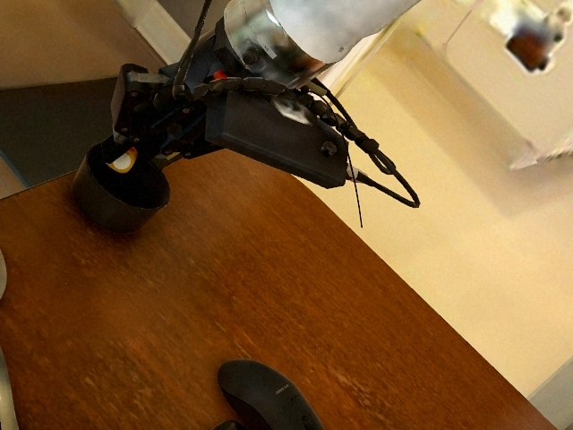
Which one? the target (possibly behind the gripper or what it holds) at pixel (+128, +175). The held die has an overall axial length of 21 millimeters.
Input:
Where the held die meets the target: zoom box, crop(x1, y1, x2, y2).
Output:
crop(20, 90, 200, 270)
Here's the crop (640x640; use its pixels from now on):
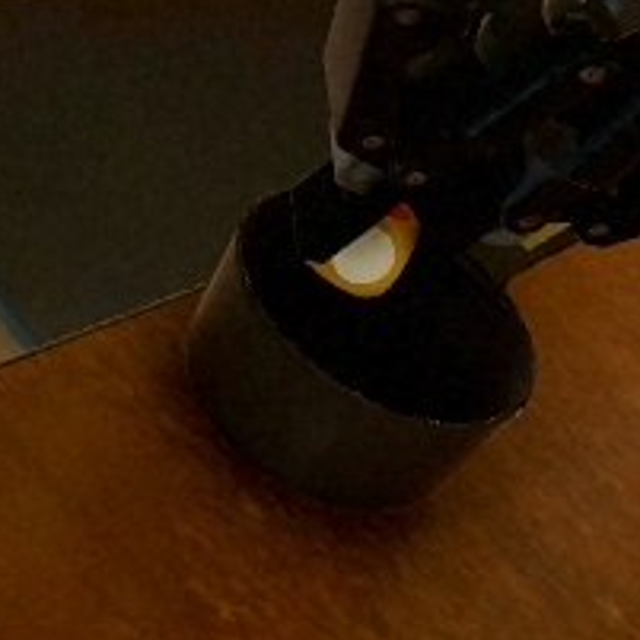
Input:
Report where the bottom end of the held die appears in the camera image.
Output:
(337, 273)
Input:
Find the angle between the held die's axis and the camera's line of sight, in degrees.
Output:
72°
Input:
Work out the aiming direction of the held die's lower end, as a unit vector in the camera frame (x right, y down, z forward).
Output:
[-0.56, 0.78, 0.27]
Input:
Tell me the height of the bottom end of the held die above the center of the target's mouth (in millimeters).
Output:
2 mm
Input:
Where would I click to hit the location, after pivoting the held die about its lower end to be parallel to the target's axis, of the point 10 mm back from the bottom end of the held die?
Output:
(358, 244)
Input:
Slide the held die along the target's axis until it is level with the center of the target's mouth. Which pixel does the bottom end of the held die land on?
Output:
(332, 279)
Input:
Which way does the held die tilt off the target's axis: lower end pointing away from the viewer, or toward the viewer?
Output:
Toward
